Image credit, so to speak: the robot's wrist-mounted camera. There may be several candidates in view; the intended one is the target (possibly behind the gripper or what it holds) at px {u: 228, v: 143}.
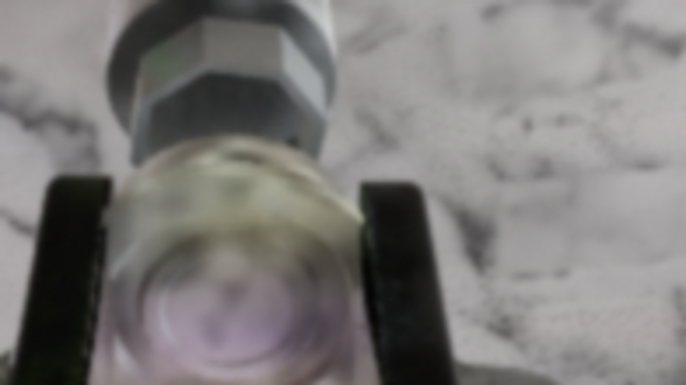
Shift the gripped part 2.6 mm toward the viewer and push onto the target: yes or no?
No. Tilt the gripped part's tail end 4 degrees away from the viewer, pivoting on its leading end. Then make that move, and guide it straight on.
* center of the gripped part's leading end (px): (230, 242)
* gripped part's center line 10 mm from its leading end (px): (230, 297)
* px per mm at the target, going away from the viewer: 6.9
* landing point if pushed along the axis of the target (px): (226, 161)
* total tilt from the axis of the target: 4 degrees
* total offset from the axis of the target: 2.6 mm
